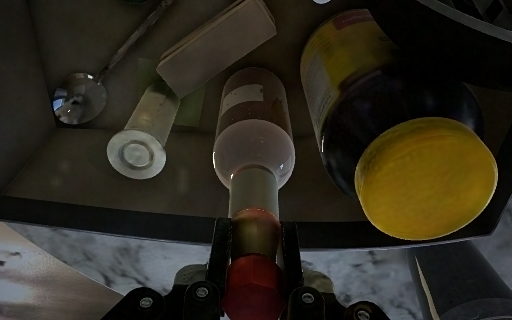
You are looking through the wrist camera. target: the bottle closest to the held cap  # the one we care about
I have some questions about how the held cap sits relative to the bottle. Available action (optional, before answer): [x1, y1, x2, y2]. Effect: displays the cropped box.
[210, 220, 310, 320]
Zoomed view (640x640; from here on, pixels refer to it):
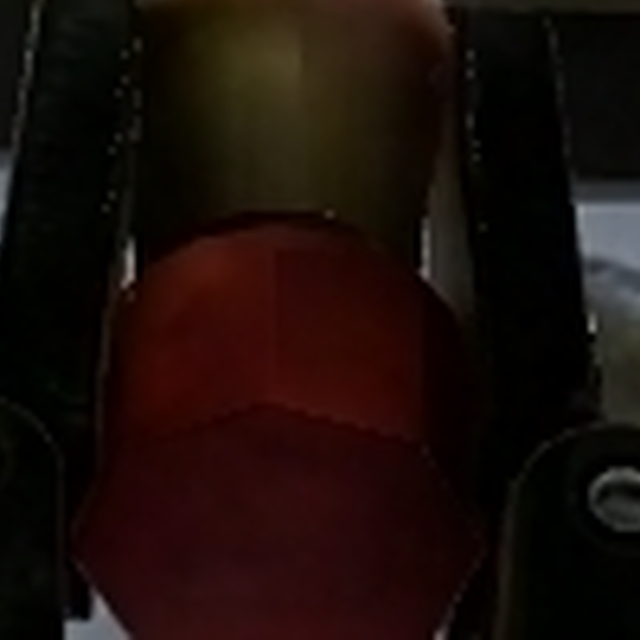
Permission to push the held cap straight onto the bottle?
Not yet. Swing the held cap's rear end 4 degrees away from the viewer, pivoting on its leading end. Then slide it straight on.
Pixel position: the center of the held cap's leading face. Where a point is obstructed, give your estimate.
[281, 370]
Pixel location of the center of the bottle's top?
[277, 311]
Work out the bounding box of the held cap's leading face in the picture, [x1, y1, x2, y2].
[95, 228, 466, 502]
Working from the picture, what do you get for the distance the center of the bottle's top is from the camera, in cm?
17.6 cm
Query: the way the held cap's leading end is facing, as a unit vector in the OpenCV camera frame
[0.01, -0.48, 0.88]
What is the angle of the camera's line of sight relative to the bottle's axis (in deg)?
47 degrees
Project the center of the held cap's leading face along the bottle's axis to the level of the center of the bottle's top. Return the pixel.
[281, 310]
